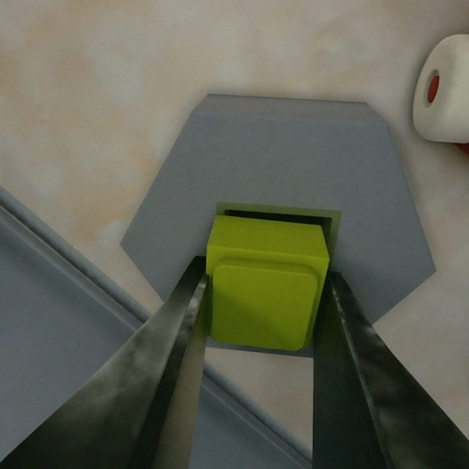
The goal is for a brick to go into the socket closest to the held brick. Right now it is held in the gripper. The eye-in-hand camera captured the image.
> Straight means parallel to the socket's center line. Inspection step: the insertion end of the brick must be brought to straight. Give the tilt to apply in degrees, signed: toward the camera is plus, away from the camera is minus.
1.7°

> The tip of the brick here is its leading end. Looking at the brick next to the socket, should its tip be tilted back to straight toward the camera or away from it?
Its tip should be tilted back toward the camera.

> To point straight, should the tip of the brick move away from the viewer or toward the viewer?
toward

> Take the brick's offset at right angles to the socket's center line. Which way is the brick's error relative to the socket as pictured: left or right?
Left

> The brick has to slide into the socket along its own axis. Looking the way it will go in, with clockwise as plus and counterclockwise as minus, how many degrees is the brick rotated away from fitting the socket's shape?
+1.9°

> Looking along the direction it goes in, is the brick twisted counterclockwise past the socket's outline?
No.

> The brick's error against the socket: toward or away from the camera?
Away

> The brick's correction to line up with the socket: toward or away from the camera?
Toward
